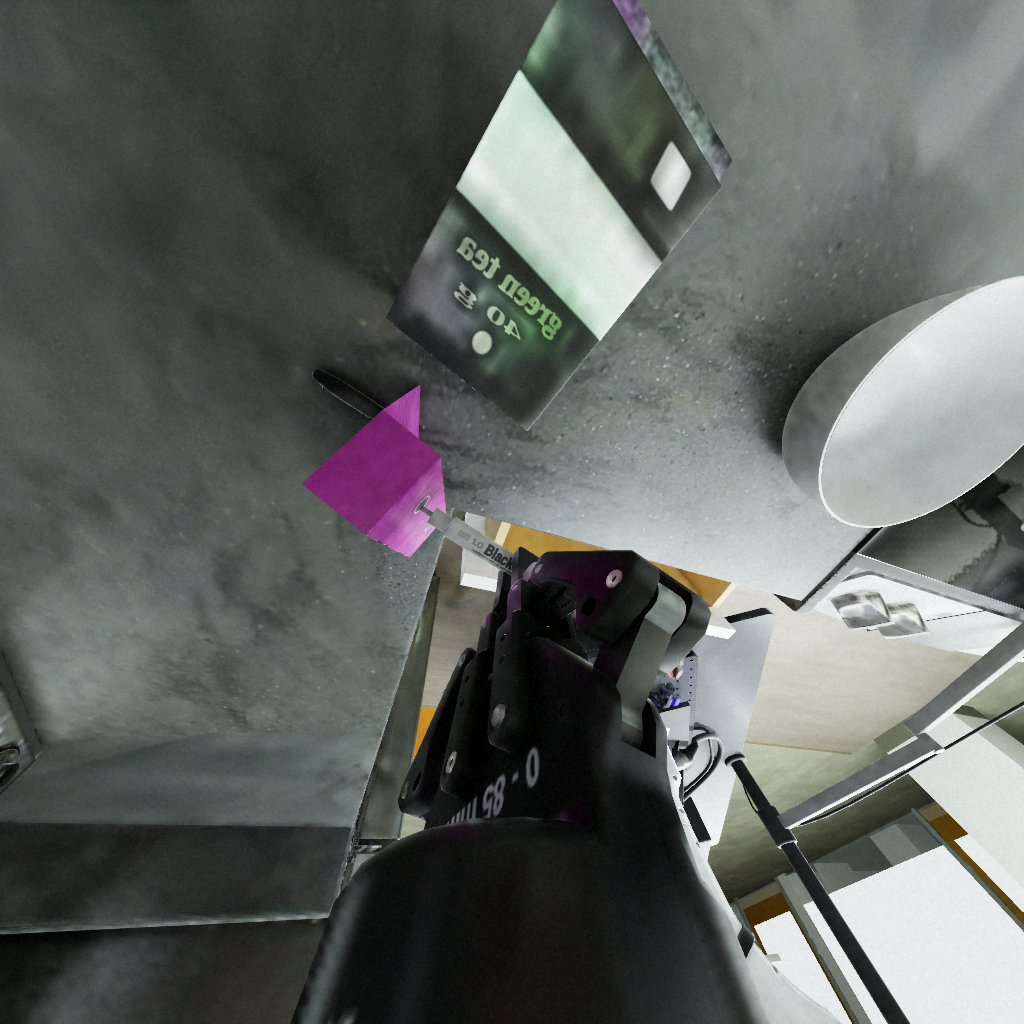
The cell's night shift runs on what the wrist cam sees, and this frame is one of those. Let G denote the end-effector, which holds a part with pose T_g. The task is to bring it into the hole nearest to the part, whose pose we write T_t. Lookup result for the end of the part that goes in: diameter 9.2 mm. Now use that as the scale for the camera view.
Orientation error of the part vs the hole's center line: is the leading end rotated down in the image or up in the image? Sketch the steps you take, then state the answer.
Leading end at (420, 507)
50 mm back along its center line: (498, 557)
If it were straight, that would be at (494, 567)
The difference has a component of 10.7 px up in the image
At about 1.87 px/mm, that's 10.7 / 1.87 = 5.7 mm
Its tail end leans asin(5.7 / 50) = 7° that way, so its leading end points down in the image
=> down
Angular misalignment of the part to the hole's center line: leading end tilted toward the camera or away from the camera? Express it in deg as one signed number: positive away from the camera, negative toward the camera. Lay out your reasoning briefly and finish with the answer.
If it were straight, the part would be seen about 77° from end-on
It's seen about 87° from end-on
Its tail end leans 87 - 77 = 10° away from the camera, so its leading end points toward the camera
=> -10
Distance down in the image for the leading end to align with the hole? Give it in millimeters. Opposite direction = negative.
-1.8
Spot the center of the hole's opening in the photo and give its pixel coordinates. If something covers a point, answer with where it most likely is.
(422, 504)
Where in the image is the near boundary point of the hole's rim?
(420, 503)
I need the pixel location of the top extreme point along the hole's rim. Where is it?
(428, 496)
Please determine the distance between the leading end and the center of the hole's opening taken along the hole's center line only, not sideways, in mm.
2.1 mm
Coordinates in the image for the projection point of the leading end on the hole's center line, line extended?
(425, 506)
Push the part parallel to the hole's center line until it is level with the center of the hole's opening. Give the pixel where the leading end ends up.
(417, 504)
